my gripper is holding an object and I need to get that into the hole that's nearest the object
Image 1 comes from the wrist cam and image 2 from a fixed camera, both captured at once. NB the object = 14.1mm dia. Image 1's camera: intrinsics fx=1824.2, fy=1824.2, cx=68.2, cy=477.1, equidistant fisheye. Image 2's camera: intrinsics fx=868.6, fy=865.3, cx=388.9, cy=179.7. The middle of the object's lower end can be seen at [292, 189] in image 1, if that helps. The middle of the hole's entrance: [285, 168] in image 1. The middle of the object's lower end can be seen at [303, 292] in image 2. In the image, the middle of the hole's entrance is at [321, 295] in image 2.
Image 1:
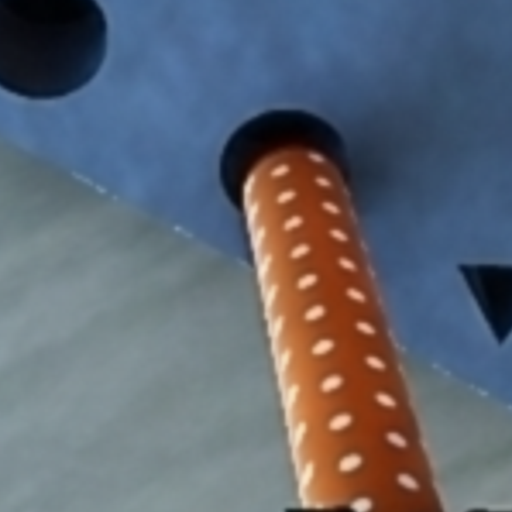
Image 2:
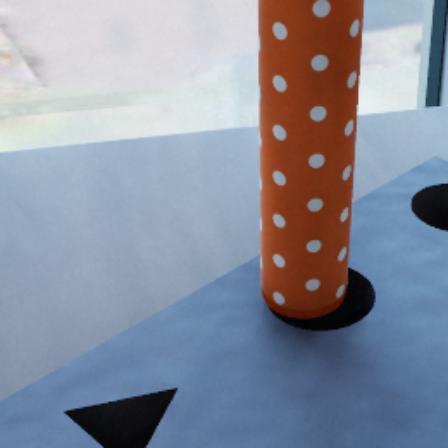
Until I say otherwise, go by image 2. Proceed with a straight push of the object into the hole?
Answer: No. Swing the object's rear end 3° farther from the camera, pivoting on its leading end. Move the object 2.8 mm right. Then guide it straight in.
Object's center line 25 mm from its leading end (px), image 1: [315, 275]
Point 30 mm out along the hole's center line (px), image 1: [299, 278]
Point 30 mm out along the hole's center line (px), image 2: [323, 136]
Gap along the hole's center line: 1.0 mm
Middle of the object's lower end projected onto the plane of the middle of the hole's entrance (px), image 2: [303, 297]
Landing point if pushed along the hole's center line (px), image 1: [292, 185]
